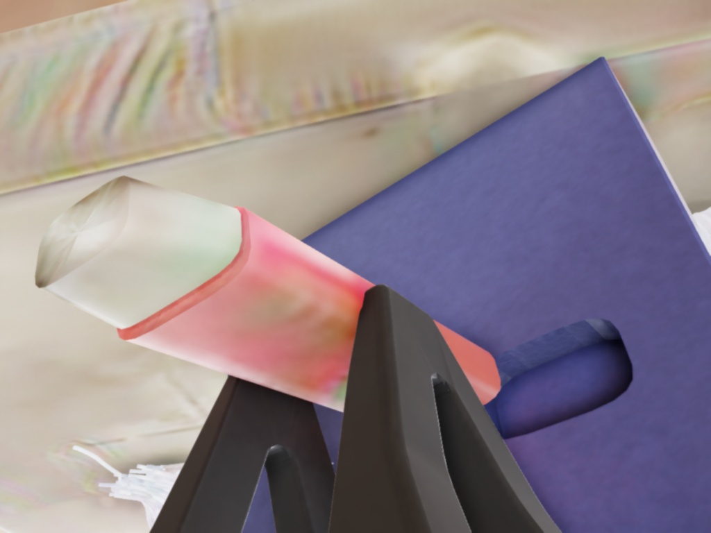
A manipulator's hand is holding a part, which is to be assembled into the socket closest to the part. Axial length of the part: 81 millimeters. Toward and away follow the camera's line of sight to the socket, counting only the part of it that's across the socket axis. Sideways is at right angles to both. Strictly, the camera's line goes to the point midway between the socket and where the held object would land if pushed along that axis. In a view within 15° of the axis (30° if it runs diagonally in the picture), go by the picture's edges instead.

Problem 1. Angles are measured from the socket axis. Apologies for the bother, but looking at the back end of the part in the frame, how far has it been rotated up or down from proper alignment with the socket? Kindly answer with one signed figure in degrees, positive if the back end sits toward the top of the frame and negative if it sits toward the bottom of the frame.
-3°
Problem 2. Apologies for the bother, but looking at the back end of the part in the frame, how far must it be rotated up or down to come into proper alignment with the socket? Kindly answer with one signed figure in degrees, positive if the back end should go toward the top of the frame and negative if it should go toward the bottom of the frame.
+3°
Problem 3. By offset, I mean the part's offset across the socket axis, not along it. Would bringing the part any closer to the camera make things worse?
No
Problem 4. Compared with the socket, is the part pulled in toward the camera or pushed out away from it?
Pushed out
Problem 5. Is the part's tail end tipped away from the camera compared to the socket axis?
no
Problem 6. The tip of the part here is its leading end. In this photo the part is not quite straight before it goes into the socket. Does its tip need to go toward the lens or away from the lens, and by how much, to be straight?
Toward the lens, 6°
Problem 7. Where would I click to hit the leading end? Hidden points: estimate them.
(442, 392)
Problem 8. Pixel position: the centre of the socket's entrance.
(545, 379)
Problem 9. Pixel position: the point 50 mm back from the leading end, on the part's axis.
(271, 315)
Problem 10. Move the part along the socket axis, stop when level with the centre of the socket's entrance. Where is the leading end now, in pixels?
(451, 397)
